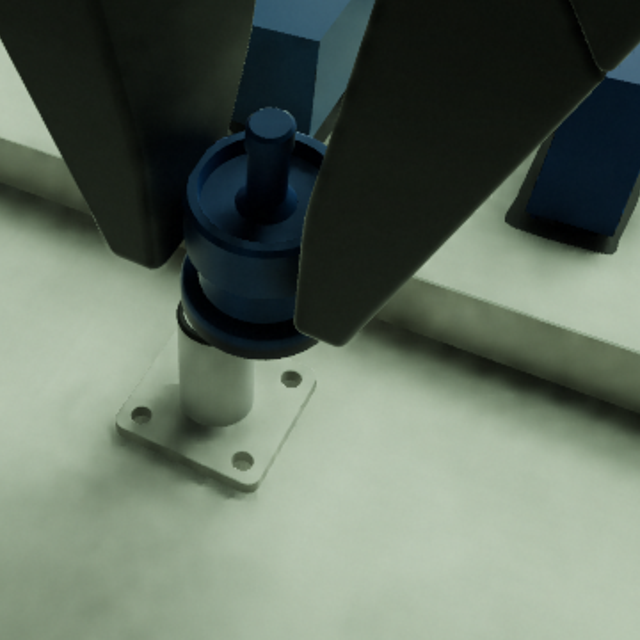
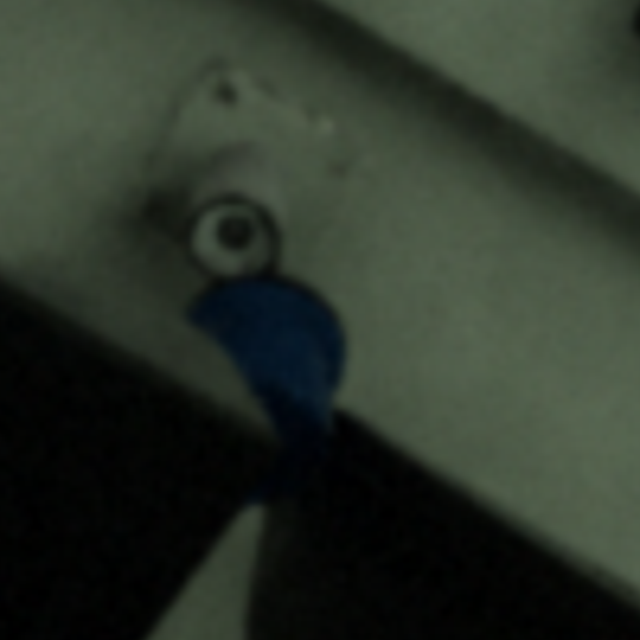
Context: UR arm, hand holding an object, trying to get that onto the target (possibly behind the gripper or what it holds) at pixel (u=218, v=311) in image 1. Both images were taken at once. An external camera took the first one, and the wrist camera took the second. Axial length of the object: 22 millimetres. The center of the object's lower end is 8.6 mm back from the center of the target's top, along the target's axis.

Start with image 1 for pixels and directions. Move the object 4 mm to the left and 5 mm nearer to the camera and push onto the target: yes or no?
No. That move goes the wrong way. Swing the object's tail end 8 degrees further from the camera, pivoting on its leading end. Shift the object 4 mm to the left and 5 mm further from the camera. Then slide it straight on.
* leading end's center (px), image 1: (260, 294)
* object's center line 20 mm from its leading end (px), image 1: (269, 143)
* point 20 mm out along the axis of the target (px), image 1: (220, 159)
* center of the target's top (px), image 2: (232, 241)
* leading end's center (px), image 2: (262, 341)
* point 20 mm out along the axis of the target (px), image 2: (210, 334)
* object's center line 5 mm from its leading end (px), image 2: (256, 373)
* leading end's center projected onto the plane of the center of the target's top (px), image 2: (269, 301)
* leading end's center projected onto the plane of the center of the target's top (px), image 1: (256, 353)
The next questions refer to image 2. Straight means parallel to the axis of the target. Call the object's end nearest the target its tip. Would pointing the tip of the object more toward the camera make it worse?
Yes
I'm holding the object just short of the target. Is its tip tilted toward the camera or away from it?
Toward the camera.
